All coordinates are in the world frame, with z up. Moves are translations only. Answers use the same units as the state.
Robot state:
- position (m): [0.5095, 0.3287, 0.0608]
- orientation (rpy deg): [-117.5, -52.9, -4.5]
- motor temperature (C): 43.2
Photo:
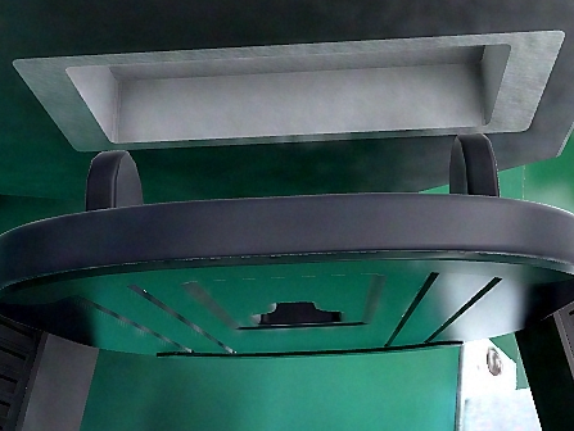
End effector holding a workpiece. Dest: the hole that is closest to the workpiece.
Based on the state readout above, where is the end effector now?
[0.5095, 0.3287, 0.0608]

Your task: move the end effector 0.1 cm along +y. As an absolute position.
[0.5095, 0.3297, 0.0608]
